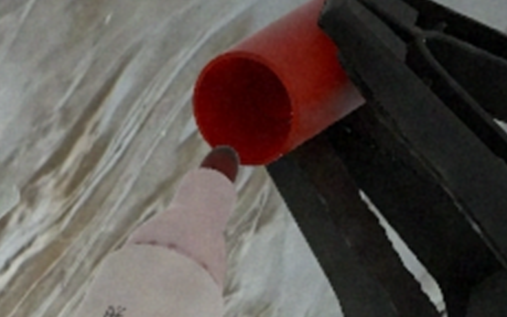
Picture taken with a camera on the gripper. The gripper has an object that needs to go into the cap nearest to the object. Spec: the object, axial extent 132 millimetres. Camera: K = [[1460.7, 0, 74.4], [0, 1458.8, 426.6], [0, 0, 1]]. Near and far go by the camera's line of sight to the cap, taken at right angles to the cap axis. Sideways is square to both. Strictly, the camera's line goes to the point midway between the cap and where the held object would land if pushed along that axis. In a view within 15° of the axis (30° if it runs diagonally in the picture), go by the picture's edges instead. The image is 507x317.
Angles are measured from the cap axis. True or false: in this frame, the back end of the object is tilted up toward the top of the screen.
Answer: False
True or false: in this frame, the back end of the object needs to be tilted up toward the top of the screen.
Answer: True
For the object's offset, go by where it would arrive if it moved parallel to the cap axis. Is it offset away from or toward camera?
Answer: Toward
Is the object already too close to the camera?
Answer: Yes
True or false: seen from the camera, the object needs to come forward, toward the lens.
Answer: False
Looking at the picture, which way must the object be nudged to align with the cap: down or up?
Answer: Up
